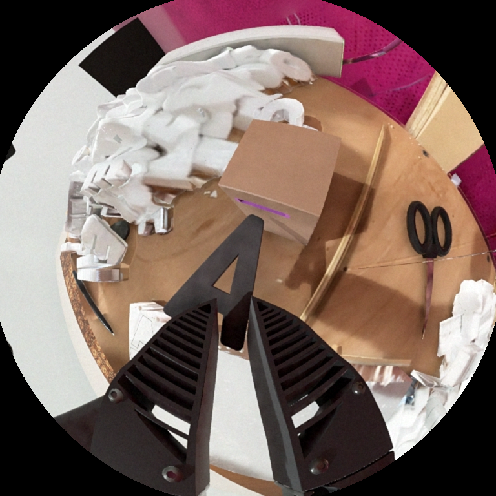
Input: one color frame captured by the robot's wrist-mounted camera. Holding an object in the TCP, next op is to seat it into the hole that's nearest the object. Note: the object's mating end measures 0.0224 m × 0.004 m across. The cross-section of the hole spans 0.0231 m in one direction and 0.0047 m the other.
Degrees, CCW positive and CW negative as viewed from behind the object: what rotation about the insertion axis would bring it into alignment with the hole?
15°

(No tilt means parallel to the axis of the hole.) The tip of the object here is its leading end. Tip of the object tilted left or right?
Right

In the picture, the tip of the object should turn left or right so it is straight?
left

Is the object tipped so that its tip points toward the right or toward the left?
Its tip points toward the right.

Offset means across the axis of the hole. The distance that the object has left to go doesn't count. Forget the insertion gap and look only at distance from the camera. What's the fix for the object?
Move it toward the camera.

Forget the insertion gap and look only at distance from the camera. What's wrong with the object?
Too far from the camera.

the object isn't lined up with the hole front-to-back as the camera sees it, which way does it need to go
forward, toward the camera

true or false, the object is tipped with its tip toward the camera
false

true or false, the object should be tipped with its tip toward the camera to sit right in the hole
true

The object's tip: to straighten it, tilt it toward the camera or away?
Toward, by 14°.
